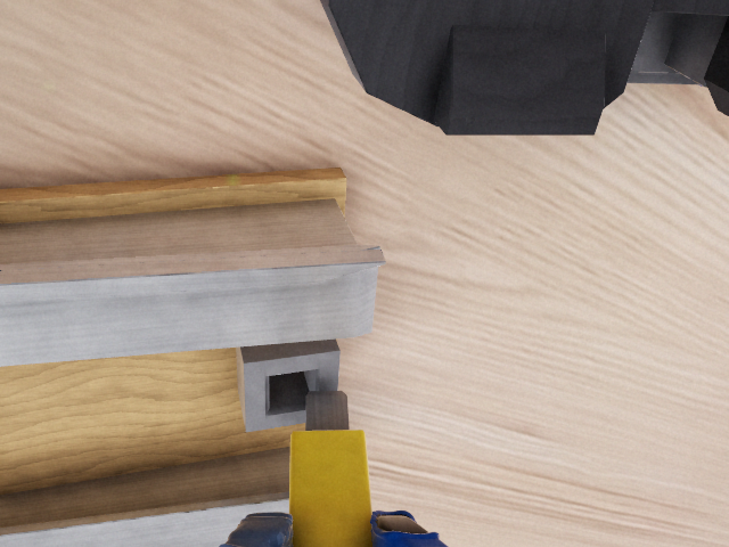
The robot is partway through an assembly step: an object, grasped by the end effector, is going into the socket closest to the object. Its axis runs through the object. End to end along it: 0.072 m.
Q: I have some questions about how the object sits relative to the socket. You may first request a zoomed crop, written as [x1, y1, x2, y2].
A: [250, 310, 460, 520]
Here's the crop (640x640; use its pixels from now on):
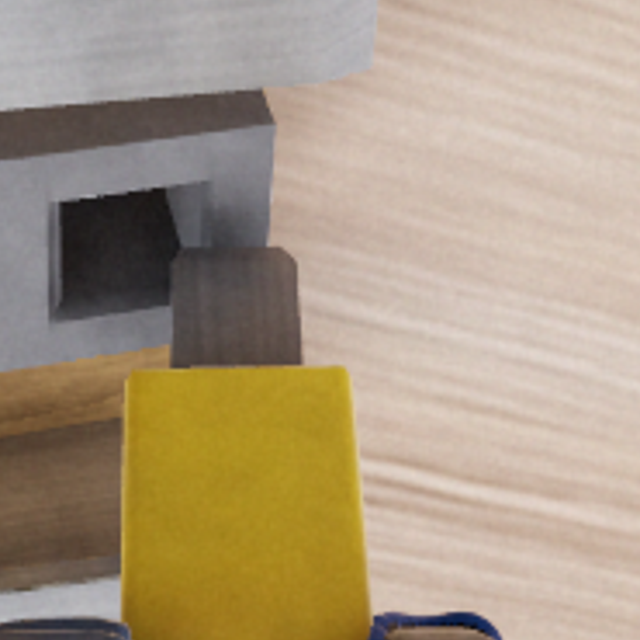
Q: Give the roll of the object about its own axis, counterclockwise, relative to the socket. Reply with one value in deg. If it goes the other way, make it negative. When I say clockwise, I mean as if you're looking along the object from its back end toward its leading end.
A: 1
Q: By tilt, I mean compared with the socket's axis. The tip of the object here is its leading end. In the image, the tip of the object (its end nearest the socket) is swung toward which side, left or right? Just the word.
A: right
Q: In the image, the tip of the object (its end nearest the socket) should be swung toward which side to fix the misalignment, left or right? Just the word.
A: left
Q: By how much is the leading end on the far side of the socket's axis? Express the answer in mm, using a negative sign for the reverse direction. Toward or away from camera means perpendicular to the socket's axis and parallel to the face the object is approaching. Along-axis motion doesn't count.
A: 4.3
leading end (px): (231,280)
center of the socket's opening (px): (130,252)
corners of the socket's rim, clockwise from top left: (52,206), (208,183), (204,296), (53,319)
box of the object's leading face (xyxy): [176, 240, 289, 320]
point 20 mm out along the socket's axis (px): (173,408)
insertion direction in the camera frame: [-0.27, -0.57, 0.78]
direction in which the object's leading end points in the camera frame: [-0.07, -0.59, 0.80]
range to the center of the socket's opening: 21.4 cm
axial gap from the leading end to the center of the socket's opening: 3.6 mm
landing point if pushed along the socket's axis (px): (223,254)
